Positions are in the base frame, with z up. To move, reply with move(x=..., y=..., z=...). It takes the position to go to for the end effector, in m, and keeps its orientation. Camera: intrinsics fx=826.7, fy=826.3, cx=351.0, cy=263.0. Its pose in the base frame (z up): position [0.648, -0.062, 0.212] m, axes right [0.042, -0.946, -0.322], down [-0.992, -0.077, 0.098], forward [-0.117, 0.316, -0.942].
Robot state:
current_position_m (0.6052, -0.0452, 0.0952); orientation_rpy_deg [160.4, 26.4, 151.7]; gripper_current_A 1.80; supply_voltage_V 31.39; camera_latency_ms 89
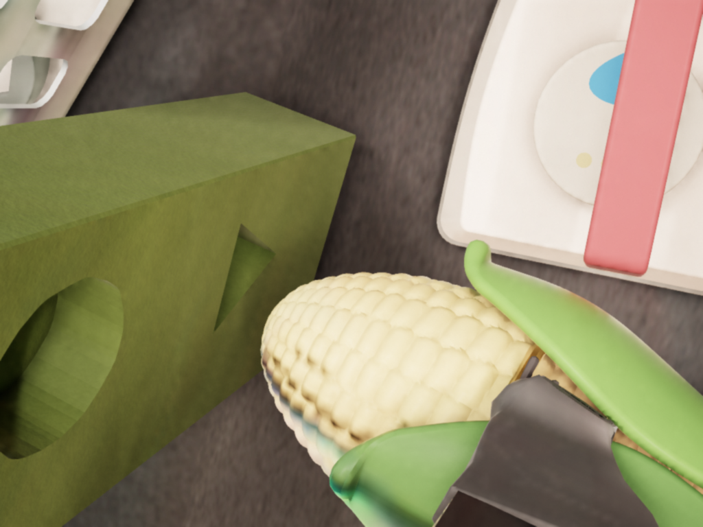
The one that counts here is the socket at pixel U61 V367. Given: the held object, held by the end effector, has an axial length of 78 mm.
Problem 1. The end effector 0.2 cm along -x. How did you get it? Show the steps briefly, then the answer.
Now at (0.6052, -0.0452, 0.0952)
Move by (-0.0020, 0.0000, 0.0000)
x: 0.6052 - 0.0020 = 0.6032
y: -0.0452 + 0.0000 = -0.0452
z: 0.0952 + 0.0000 = 0.0952
So: move(x=0.6032, y=-0.0452, z=0.0952)

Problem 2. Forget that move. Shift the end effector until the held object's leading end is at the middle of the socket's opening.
move(x=0.5984, y=-0.0197, z=0.1162)
